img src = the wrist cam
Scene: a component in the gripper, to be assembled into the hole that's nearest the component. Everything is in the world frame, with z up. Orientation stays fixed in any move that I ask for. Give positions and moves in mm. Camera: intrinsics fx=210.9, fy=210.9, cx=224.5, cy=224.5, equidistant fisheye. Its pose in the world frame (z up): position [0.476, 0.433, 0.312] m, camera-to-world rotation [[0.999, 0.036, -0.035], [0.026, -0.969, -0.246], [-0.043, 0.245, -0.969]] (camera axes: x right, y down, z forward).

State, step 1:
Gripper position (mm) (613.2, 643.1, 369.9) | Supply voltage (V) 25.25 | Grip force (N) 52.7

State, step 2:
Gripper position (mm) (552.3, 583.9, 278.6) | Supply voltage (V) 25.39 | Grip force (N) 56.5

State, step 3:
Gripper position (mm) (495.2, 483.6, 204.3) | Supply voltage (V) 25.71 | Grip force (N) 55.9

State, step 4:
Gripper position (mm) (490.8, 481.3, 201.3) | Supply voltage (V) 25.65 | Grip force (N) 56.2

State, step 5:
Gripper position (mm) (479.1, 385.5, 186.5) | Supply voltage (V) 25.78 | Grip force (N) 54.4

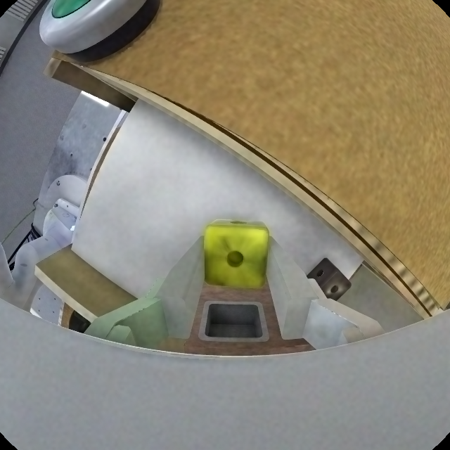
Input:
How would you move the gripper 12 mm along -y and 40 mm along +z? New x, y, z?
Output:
(479.1, 373.5, 226.5)
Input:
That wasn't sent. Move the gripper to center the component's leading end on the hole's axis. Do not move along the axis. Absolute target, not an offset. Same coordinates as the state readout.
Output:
(479.3, 385.5, 189.5)
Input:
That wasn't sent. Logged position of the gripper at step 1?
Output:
(613.2, 643.1, 369.9)
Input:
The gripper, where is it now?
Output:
(479.1, 385.5, 186.5)
